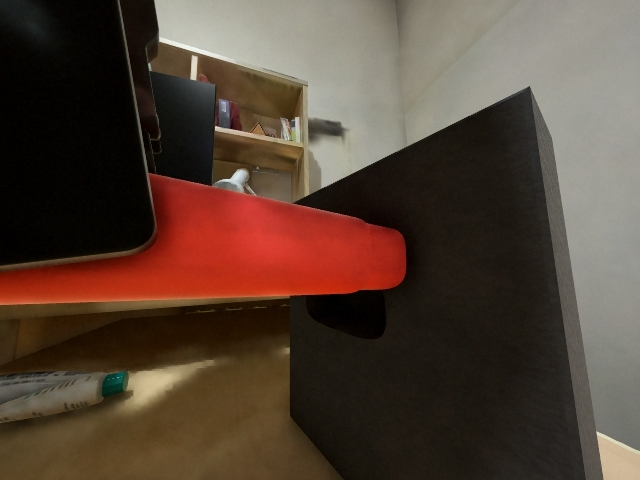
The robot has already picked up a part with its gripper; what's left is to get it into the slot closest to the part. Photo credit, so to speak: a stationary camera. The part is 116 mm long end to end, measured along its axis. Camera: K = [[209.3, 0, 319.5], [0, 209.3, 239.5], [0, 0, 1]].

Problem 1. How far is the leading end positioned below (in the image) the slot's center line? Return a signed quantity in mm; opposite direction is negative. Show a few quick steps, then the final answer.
Leading end at (352, 259), slot at (336, 301)
Gap along the axis ≈ 2.6 mm
Pushed straight in, it lands at (358, 259)
Its miss has a component of 40.4 px toward the top of the picture
Scale that way ≈ 2.87 px/mm
Offset = 40.4 / 2.87 = 14.1 mm
Final answer: -14.1

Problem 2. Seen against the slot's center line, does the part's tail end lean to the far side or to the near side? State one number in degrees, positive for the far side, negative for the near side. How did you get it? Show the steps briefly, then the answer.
If it were straight, the part would be seen about 45° from end-on
It's seen about 48° from end-on
Its tail end leans 48 - 45 = 3° to the far side, so its leading end points to the near side
Final answer: +3

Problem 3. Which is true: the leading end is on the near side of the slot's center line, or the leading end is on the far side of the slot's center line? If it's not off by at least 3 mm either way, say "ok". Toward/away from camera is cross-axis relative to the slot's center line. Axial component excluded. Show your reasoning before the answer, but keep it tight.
Leading end at (352, 259), slot at (336, 301)
Gap along the axis ≈ 2.6 mm
Pushed straight in, it lands at (358, 259)
Its miss has a component of 25.8 px to the near side
Scale that way ≈ 1.94 px/mm
Offset = 25.8 / 1.94 = 13.3 mm
Final answer: Near side

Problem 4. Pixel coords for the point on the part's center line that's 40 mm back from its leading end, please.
(221, 248)

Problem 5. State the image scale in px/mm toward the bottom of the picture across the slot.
2.8

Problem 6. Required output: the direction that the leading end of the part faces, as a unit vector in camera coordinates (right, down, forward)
[0.84, 0.11, 0.54]

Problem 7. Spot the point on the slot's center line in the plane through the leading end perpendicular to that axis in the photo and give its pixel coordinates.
(331, 302)
